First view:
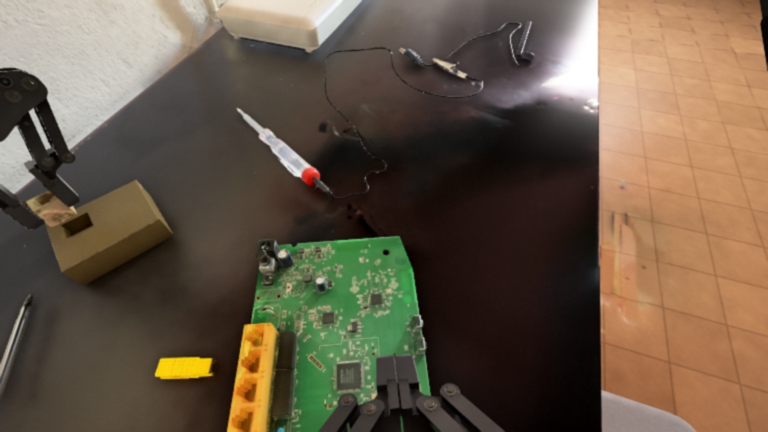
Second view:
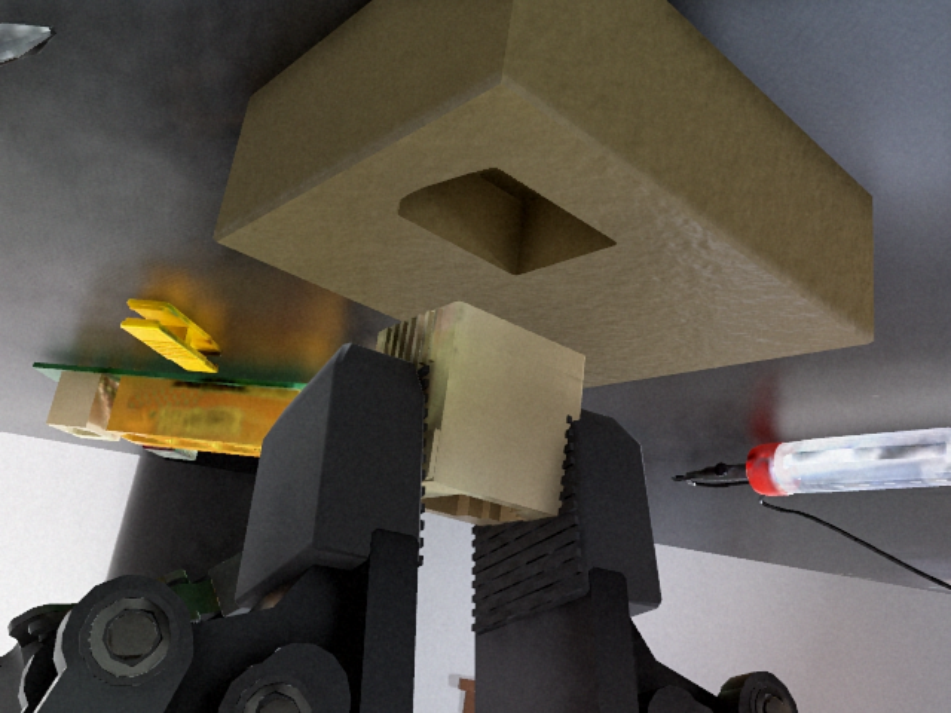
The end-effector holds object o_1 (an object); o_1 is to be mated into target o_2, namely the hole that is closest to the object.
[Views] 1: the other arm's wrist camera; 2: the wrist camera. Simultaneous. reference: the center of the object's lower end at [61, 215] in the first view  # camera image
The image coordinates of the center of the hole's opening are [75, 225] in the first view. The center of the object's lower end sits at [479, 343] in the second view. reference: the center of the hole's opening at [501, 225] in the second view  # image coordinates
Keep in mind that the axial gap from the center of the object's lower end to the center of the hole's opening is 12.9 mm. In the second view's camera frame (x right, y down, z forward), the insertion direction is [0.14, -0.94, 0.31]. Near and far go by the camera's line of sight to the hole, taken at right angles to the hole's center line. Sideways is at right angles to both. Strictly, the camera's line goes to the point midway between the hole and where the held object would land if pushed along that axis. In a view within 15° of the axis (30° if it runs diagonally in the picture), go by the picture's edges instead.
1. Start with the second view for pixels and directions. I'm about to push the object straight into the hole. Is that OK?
No. Roll the object 3° clockwise, as seen from its back end. Then guide it straight in.

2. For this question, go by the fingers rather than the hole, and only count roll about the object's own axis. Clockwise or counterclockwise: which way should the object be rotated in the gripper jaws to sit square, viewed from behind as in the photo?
Counterclockwise
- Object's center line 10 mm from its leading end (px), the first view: [49, 206]
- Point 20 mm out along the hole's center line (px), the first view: [53, 208]
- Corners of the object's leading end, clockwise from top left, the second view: [372, 331], [454, 298], [587, 356], [498, 379]
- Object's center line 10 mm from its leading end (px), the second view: [465, 443]
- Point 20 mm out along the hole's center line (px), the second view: [473, 414]
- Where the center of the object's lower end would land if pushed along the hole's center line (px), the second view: [496, 224]
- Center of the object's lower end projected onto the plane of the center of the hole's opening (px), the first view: [75, 226]
